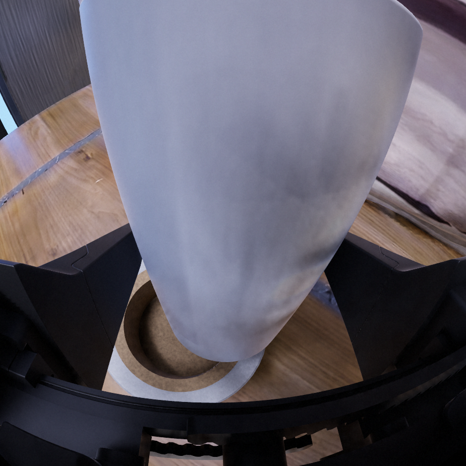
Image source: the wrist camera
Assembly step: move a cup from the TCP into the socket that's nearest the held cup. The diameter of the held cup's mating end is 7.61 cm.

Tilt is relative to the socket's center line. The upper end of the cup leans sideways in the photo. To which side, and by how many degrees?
Right, 1.9°
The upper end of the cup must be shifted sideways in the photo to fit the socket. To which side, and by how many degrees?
Left, 1.9°
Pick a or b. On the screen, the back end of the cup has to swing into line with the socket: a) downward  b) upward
a
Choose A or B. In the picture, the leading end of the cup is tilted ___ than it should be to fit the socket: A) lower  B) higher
A
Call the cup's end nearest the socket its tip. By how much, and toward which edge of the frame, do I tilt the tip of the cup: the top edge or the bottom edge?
16.3° toward the top edge
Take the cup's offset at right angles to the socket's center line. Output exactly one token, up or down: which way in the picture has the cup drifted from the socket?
up
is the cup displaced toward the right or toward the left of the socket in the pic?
toward the right
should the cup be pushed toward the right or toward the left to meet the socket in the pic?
toward the left
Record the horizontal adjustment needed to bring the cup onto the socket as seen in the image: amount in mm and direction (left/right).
31.4 mm left
